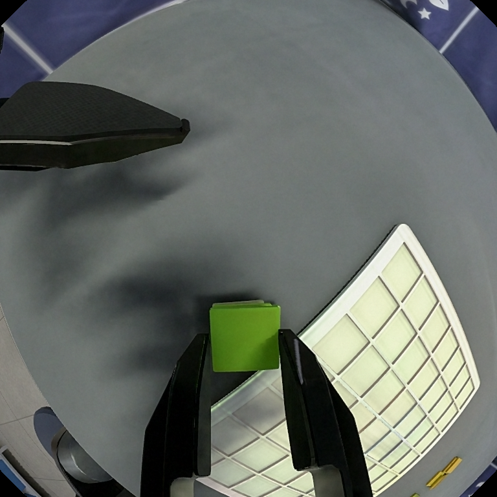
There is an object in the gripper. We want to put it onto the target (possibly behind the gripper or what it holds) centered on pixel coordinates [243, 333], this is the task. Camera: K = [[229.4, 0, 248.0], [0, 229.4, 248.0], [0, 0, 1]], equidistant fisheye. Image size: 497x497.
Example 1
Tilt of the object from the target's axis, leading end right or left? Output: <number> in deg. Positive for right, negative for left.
0

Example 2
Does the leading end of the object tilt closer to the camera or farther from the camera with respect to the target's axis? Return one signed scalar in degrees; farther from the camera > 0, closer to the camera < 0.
0

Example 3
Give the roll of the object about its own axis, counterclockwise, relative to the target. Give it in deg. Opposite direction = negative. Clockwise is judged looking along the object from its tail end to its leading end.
0

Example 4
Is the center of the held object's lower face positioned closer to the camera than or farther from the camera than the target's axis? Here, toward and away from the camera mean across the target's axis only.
closer

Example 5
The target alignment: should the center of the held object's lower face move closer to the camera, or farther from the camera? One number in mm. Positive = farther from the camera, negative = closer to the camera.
2

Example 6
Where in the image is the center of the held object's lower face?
[245, 338]

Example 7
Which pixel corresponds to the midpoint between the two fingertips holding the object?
[245, 335]

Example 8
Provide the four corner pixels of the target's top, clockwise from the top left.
[212, 305], [271, 303], [272, 357], [216, 360]

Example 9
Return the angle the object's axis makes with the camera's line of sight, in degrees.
19 degrees

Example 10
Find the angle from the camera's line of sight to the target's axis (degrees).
18 degrees

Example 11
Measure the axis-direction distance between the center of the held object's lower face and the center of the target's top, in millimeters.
14 mm

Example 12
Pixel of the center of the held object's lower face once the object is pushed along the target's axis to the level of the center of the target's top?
[243, 328]
